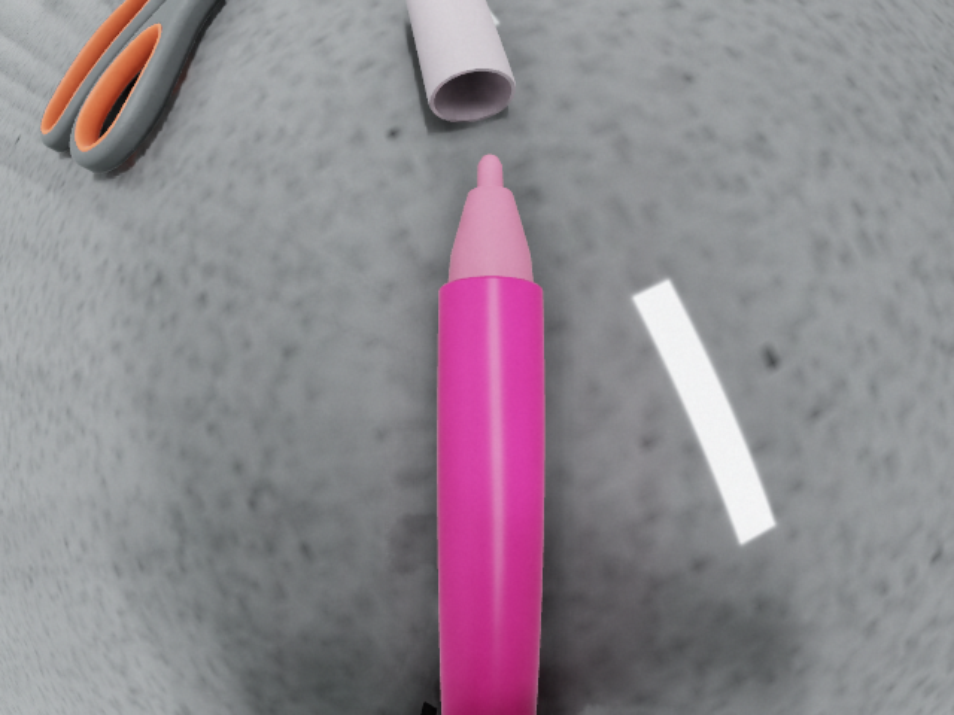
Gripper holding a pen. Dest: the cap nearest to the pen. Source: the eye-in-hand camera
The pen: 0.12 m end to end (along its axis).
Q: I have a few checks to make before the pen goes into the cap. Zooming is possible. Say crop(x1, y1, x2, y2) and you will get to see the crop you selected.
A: crop(250, 30, 610, 390)
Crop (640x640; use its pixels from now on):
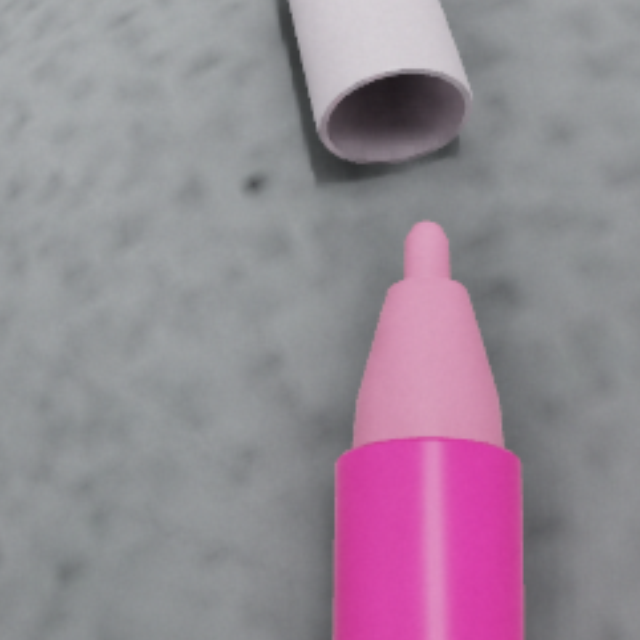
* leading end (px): (426, 228)
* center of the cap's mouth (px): (396, 119)
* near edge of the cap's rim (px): (384, 76)
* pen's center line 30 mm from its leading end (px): (428, 547)
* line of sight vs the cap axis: 52°
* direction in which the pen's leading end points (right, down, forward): [0.00, -0.99, 0.11]
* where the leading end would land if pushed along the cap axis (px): (393, 108)
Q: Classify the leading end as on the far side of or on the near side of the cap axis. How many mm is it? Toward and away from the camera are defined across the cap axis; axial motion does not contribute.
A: near side, 2 mm
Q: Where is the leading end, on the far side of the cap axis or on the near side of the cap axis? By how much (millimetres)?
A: near side, 2 mm
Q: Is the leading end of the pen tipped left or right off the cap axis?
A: right
